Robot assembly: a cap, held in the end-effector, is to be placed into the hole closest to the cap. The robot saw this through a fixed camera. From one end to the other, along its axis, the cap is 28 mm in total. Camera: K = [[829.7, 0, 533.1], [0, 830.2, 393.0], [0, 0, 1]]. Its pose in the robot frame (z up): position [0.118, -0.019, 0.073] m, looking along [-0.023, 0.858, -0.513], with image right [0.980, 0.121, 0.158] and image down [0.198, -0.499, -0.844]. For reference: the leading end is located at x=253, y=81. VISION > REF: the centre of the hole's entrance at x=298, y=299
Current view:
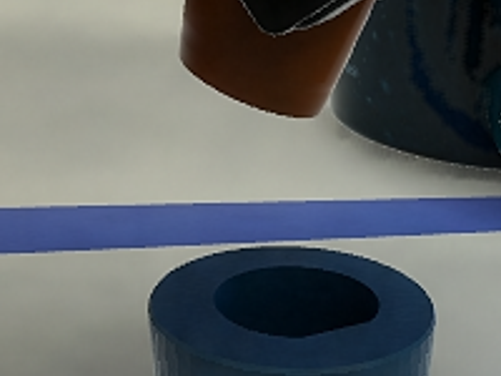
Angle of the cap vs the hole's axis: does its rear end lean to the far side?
No

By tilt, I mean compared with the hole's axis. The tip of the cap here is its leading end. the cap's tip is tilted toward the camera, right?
no

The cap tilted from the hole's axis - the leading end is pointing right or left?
Left

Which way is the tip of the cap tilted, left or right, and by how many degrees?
Left, 17 degrees

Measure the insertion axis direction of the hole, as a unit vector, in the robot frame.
[0.00, 0.00, -1.00]

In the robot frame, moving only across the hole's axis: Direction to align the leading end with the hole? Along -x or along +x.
+x

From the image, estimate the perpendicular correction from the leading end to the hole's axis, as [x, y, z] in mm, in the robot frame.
[4.9, 0.9, 0.0]

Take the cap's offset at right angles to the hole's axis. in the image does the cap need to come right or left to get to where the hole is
right

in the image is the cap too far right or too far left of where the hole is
too far left

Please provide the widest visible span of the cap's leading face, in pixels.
159 px

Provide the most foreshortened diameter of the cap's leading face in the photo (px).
47 px

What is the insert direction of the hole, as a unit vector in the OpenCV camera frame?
[-0.16, 0.84, 0.51]

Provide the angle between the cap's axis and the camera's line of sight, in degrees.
72°

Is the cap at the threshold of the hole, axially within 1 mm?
No

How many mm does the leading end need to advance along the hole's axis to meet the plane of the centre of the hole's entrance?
24.3 mm

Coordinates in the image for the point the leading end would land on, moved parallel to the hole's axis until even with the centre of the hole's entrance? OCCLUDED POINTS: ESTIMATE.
x=256, y=294
